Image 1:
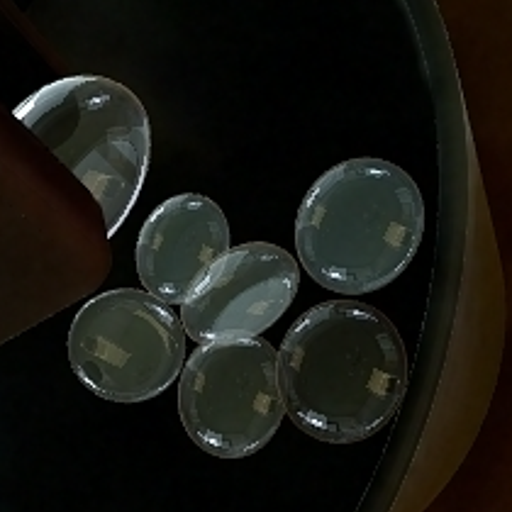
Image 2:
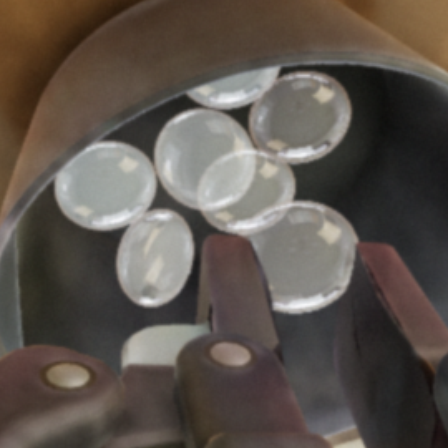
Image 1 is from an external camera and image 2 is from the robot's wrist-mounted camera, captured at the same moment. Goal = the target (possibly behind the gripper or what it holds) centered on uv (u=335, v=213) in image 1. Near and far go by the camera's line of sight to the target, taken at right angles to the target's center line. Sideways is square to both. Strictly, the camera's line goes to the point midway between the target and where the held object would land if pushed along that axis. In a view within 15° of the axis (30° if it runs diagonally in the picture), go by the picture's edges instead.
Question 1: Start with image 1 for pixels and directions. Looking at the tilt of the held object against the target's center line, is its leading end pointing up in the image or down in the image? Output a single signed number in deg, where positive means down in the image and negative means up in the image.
10
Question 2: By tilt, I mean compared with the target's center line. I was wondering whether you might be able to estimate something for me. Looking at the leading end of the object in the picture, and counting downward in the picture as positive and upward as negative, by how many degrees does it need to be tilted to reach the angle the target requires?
-10°
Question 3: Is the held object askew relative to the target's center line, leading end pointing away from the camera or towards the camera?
towards
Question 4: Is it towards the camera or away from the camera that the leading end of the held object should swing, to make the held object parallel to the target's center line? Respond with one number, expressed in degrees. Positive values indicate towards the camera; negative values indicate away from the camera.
-5
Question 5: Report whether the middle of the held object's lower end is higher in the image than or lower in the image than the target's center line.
lower
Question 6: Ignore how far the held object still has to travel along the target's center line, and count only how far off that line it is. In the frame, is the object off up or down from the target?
down
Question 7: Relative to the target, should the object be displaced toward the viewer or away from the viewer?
Toward the viewer
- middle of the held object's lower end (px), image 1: (92, 193)
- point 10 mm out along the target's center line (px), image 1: (291, 187)
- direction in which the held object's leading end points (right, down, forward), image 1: [0.57, 0.37, 0.73]
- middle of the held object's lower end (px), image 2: (293, 244)
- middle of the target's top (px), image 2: (235, 77)
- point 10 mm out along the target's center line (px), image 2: (248, 110)
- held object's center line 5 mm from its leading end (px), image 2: (297, 263)
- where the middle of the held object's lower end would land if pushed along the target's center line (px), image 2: (244, 121)
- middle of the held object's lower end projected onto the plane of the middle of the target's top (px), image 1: (294, 274)
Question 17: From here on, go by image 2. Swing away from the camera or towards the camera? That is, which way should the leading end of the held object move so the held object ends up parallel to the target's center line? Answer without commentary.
towards
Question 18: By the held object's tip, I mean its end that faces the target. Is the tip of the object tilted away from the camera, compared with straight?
Yes
